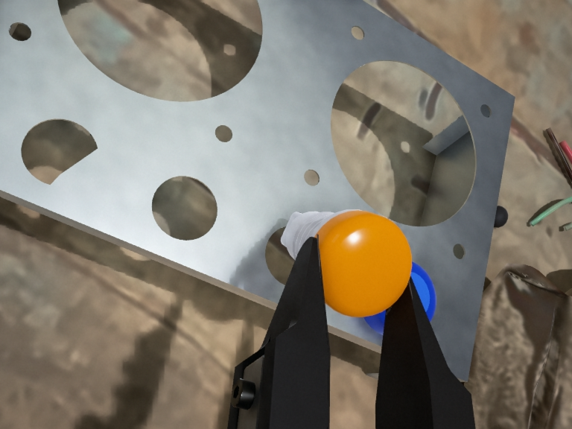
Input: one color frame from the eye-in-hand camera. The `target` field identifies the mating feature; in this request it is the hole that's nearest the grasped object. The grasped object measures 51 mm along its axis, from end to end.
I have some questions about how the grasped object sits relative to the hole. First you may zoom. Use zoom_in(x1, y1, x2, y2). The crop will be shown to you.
zoom_in(210, 80, 470, 340)
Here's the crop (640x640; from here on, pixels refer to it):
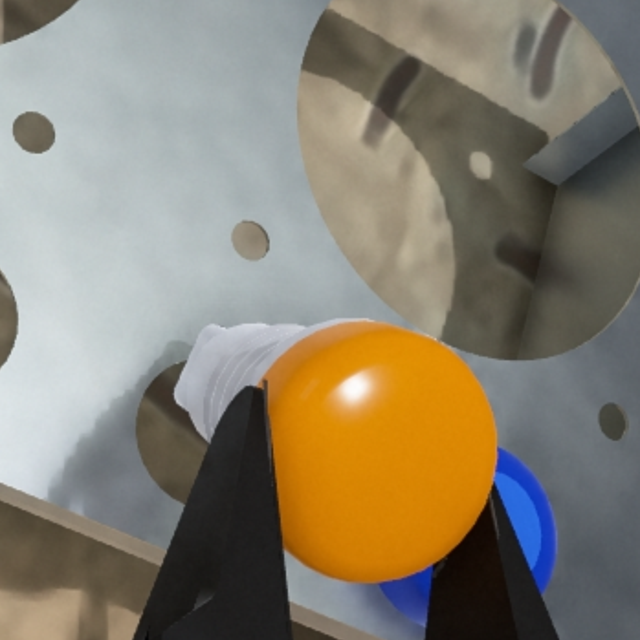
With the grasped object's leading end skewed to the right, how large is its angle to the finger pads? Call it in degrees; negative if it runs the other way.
0
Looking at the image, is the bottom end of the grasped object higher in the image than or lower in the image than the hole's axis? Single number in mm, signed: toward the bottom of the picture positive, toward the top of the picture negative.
-6.0
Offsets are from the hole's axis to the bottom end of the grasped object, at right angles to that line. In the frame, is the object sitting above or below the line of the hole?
Above
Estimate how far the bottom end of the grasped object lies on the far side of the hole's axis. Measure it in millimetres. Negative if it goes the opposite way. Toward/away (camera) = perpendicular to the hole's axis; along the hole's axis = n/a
2.4
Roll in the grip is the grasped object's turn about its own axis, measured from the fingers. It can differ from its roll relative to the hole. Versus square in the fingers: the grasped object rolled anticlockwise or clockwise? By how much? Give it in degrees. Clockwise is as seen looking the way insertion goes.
Clockwise, 2°
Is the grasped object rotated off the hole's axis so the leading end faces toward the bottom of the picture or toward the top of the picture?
Up
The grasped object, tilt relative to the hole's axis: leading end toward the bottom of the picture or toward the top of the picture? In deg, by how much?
Up, 18°
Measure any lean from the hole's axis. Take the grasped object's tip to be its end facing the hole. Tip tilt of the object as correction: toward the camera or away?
As correction, the tip should be tilted 14° toward the camera.
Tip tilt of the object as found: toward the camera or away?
As found, the tip is tilted 14° away from the camera.
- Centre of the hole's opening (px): (207, 433)
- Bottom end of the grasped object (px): (227, 377)
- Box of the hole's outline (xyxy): [136, 358, 274, 509]
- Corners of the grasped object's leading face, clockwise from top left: (201, 320), (286, 358), (253, 433), (166, 397)
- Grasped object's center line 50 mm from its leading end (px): (395, 466)
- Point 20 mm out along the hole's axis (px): (273, 407)
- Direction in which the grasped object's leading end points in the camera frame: [-0.31, -0.15, 0.94]
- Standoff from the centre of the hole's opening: 7.7 mm
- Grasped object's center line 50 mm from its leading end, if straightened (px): (438, 279)
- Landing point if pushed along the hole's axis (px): (204, 388)
